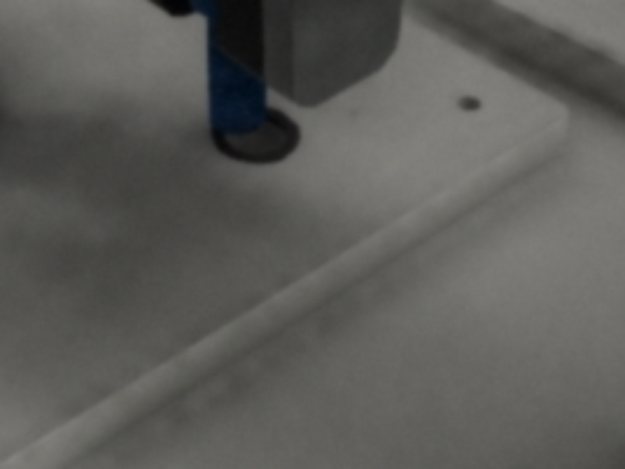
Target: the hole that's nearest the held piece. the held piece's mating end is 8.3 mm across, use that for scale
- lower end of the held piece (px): (237, 117)
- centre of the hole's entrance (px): (255, 133)
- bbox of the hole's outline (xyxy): [224, 114, 286, 153]
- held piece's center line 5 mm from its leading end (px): (237, 90)
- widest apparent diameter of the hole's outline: 62 px
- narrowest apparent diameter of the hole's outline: 39 px
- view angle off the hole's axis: 50°
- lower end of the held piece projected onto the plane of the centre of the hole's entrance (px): (237, 123)
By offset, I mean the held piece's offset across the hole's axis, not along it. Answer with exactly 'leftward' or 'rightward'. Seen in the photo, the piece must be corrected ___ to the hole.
rightward
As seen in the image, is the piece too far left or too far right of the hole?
Too far left
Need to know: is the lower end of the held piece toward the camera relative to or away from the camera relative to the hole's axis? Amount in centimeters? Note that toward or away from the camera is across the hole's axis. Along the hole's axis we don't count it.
away, 0.24 cm
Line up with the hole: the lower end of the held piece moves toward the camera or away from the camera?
toward
